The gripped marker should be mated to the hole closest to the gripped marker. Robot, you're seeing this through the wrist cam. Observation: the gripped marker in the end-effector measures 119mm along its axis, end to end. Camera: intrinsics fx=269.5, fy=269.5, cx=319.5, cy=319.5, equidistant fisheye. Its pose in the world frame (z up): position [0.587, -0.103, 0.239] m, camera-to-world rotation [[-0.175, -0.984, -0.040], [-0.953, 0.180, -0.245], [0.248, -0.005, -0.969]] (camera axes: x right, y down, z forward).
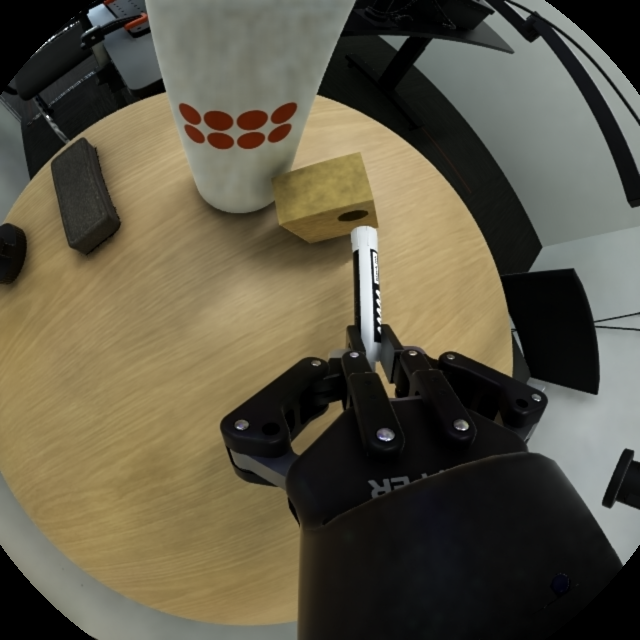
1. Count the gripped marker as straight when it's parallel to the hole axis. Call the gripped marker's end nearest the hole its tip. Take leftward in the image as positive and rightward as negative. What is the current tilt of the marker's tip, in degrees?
-8°

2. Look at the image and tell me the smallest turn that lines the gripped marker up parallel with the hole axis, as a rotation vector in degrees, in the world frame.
[0, -14, 16]

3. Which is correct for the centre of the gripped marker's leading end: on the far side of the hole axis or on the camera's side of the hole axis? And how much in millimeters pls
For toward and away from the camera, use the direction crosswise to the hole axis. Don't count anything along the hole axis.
Can't tell exactly from this view: probably between 2.0 mm to the far side and 13.0 mm to the far side. A closer look or another angle would help.

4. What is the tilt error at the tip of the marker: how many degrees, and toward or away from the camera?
19° away from the camera

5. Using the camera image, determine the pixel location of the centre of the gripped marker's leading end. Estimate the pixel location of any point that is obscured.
(363, 232)

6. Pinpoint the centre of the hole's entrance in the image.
(352, 216)

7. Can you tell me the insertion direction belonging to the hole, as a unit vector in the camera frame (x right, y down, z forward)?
[-0.19, -0.98, -0.04]

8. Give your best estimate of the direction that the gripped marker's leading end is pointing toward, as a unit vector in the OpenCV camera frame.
[0.02, -0.97, 0.25]

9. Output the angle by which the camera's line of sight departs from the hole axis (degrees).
72

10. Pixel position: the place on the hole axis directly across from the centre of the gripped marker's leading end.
(356, 232)

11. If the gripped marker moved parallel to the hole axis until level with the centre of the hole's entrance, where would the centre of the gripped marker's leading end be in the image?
(360, 216)
